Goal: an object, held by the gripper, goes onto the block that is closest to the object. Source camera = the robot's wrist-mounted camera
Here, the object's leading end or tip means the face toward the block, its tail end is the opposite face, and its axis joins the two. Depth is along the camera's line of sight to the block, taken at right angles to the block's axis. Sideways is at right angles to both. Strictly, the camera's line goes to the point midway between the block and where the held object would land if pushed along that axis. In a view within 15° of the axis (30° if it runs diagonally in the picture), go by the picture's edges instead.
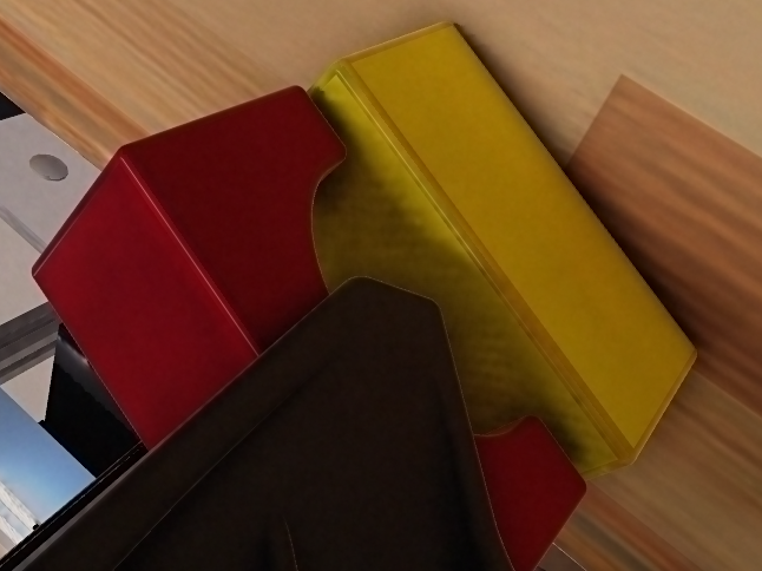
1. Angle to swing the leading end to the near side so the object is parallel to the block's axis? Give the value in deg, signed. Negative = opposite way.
-0.5
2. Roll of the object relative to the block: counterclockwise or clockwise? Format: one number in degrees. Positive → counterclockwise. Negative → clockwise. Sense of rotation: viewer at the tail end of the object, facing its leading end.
+0.1
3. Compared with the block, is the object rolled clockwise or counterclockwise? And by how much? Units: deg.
counterclockwise, 0.1°
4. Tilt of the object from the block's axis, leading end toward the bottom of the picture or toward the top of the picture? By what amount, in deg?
down, 0.9°
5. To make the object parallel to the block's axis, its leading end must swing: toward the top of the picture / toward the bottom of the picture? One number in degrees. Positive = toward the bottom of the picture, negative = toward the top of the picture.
-0.9
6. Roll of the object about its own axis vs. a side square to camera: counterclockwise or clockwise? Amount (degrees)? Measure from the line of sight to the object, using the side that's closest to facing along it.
clockwise, 2.5°
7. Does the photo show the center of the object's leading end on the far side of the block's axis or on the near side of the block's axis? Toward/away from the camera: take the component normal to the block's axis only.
far side
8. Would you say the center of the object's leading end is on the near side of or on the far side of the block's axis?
far side
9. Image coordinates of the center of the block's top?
(409, 305)
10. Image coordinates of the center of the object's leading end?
(374, 324)
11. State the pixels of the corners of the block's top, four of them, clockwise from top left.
(335, 54), (639, 467), (473, 526), (222, 174)
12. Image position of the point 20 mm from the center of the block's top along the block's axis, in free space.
(317, 379)
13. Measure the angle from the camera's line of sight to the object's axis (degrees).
44.8°
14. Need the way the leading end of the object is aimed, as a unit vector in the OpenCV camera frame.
[0.60, -0.35, 0.73]
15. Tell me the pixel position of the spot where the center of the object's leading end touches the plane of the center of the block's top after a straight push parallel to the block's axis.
(380, 319)
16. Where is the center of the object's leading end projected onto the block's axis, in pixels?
(402, 310)
